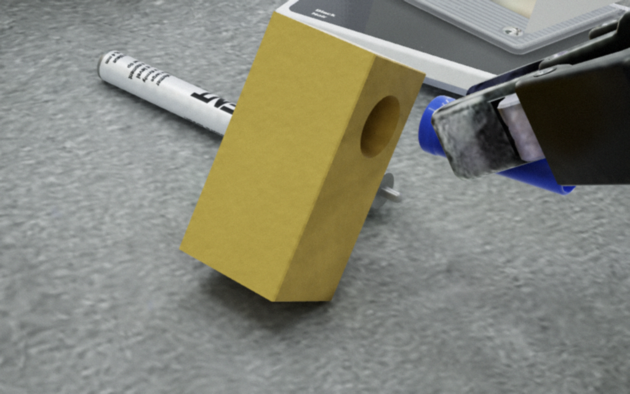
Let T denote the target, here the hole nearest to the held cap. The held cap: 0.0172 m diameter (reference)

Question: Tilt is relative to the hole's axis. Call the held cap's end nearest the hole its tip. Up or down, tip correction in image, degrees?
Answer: Up 5°
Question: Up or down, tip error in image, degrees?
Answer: Down 5°
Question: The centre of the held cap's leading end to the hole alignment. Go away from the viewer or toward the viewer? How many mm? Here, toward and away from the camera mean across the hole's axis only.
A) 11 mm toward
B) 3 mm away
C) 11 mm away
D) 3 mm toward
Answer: A
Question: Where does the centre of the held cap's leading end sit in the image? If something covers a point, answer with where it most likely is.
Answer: (432, 123)
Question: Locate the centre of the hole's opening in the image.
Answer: (380, 126)
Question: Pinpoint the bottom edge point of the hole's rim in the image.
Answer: (366, 157)
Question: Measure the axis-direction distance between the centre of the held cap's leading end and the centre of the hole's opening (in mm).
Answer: 10
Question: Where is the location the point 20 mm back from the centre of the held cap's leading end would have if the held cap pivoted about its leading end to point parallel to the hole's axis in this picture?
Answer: (491, 149)
